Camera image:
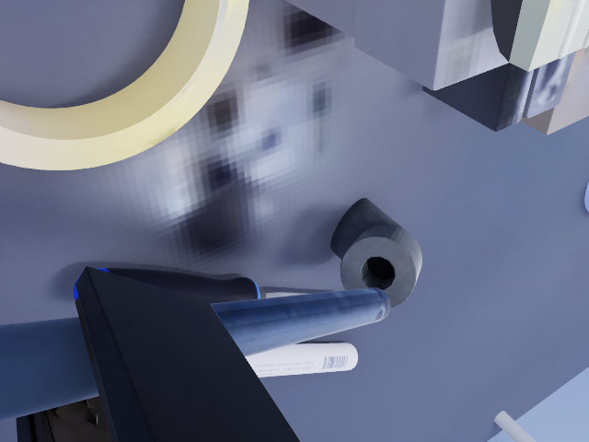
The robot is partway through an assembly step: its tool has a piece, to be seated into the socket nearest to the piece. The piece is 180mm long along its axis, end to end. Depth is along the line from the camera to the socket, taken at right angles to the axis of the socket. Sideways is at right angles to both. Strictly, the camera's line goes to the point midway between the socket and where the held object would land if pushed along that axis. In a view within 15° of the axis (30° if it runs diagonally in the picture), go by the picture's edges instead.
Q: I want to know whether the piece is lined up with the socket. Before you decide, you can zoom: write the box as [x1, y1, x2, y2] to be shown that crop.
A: [300, 210, 480, 390]
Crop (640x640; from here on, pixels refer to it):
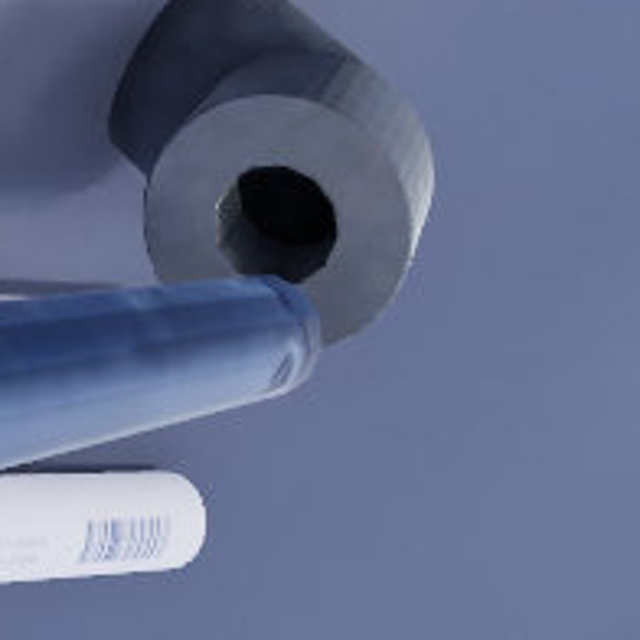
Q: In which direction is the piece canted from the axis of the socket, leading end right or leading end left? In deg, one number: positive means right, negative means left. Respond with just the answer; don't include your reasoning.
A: +15
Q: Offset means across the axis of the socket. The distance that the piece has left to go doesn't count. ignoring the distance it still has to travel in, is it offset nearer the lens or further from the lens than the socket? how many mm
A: further from the lens, 5.2 mm
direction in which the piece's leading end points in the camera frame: [0.45, 0.07, 0.89]
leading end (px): x=264, y=334
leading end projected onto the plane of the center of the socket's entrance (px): x=292, y=280
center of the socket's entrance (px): x=274, y=225
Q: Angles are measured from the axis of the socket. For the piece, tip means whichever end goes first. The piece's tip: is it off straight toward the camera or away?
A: Away, by 8°.
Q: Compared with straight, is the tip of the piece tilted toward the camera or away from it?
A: The tip is tilted 8° away from the camera.
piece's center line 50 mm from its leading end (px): x=93, y=365
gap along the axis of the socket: 21.8 mm
